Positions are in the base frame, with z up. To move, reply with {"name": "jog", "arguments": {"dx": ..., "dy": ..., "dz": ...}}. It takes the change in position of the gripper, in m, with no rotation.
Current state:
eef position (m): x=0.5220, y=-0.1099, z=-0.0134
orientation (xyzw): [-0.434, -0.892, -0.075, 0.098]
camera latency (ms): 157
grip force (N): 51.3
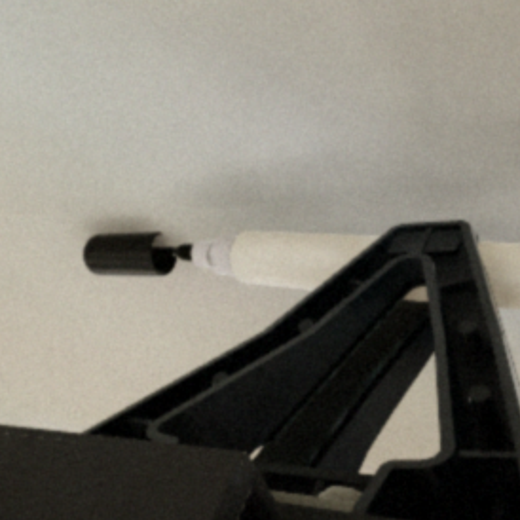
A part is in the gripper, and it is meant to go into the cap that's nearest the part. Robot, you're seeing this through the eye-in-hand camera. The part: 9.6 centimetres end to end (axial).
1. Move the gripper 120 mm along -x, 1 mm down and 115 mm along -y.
{"name": "jog", "arguments": {"dx": -0.1200, "dy": -0.1150, "dz": -0.0010}}
